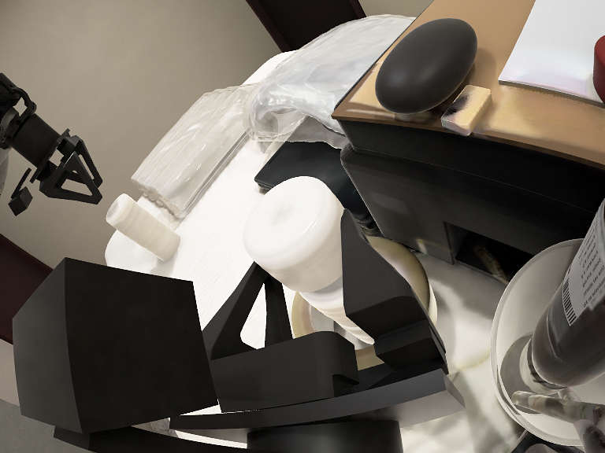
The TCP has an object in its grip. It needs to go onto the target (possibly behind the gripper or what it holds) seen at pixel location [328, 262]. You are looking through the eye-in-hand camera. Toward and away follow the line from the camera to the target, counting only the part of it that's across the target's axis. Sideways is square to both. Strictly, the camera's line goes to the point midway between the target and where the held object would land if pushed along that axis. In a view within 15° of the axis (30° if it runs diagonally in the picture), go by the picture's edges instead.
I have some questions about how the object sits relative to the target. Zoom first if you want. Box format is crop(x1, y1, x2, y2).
crop(260, 220, 400, 360)
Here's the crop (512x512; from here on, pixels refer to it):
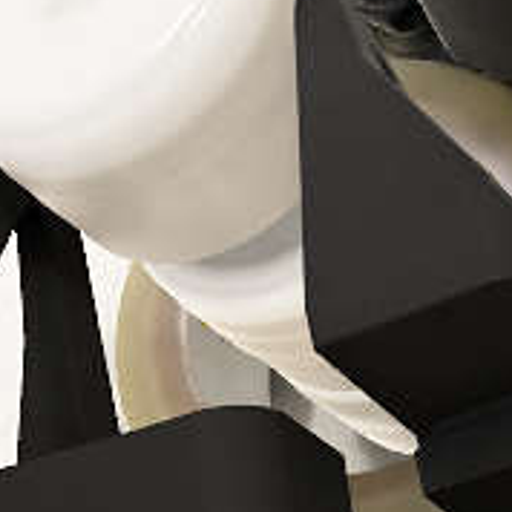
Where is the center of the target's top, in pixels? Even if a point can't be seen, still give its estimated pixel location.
(250, 156)
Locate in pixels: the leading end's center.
(202, 105)
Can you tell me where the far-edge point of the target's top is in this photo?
(175, 77)
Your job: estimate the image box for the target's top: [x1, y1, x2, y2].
[123, 30, 389, 295]
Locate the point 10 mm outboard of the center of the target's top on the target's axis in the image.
(223, 128)
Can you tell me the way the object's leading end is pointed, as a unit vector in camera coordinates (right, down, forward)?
[0.53, 0.56, 0.64]
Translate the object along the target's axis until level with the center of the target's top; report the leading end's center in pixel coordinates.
(251, 156)
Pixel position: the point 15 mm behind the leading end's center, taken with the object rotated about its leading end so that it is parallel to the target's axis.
(155, 55)
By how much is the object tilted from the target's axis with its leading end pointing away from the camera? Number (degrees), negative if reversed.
-4
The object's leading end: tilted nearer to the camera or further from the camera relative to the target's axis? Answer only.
Nearer
